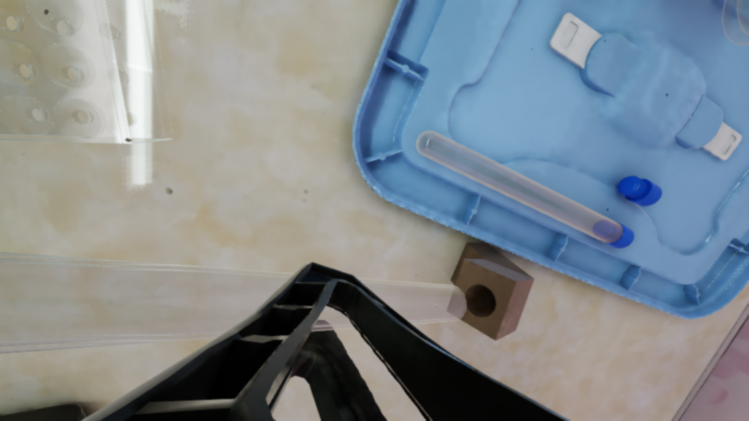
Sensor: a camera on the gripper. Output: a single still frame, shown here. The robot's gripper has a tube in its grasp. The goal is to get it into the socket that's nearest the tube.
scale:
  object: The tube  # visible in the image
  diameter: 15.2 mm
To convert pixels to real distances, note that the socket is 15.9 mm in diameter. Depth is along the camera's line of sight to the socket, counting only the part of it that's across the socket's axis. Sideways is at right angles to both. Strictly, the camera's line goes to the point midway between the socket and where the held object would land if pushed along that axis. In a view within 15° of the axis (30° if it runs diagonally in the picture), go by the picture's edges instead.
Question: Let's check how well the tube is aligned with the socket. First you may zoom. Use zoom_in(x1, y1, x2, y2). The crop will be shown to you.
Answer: zoom_in(370, 250, 520, 400)
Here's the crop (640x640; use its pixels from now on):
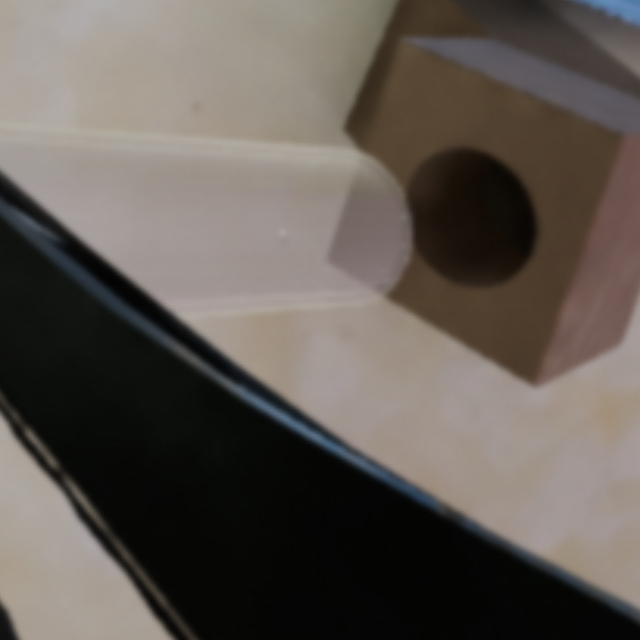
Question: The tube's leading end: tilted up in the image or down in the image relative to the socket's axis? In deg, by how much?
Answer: 6 deg down
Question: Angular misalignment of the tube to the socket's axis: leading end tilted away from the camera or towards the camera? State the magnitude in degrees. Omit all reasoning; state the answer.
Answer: 1 deg towards
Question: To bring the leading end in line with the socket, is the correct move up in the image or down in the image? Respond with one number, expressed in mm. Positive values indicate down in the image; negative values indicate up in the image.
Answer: 2
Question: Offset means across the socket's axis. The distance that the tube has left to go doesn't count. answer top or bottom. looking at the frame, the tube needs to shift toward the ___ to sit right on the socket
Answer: bottom
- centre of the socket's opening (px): [467, 216]
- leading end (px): [344, 225]
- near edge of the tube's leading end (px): [410, 210]
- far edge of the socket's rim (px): [407, 229]
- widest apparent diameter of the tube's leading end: 157 px
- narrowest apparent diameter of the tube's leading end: 130 px
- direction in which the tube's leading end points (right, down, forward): [0.71, 0.22, 0.67]
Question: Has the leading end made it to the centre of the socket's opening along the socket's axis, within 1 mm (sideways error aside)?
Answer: no
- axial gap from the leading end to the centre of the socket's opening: 28 mm
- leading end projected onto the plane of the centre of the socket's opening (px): [460, 201]
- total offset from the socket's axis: 2 mm
